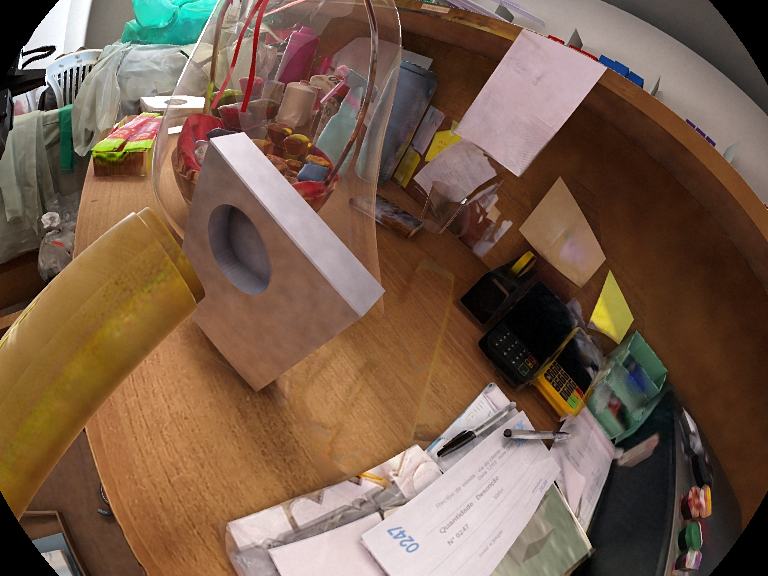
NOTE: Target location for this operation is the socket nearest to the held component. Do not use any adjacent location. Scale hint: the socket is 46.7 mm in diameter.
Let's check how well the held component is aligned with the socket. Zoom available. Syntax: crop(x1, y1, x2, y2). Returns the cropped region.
crop(0, 20, 370, 390)
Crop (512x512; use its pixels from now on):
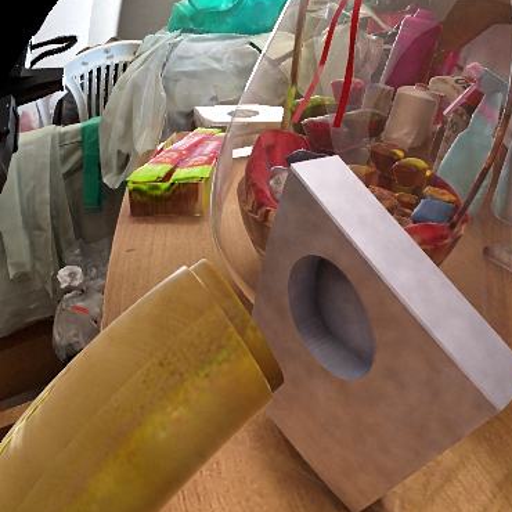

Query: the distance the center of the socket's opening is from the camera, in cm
14.7 cm

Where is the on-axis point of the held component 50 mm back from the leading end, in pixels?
(104, 448)

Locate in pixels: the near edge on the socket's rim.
(363, 304)

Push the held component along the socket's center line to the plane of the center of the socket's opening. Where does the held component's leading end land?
(334, 277)

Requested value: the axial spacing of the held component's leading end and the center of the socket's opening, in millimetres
35.1 mm

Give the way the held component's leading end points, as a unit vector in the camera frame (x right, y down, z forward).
[0.54, -0.62, 0.57]

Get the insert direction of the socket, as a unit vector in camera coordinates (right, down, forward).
[0.43, -0.48, 0.77]

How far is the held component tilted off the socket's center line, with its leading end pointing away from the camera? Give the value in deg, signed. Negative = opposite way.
-12

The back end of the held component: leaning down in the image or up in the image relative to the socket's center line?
down

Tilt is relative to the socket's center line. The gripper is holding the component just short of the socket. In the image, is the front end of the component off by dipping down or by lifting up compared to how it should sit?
up

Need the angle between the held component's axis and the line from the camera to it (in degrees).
81 degrees

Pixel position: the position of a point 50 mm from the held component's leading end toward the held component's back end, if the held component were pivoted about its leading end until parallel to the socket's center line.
(80, 424)

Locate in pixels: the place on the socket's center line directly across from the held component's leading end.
(243, 369)

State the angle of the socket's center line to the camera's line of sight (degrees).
59 degrees

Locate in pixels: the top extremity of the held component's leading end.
(201, 261)

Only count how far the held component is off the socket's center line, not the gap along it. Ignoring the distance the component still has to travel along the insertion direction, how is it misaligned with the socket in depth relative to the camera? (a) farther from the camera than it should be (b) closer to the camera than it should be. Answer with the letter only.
b

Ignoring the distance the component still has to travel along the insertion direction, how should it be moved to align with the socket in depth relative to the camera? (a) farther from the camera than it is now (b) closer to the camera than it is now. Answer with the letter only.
a

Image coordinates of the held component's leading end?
(239, 323)

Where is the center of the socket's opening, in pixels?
(326, 320)
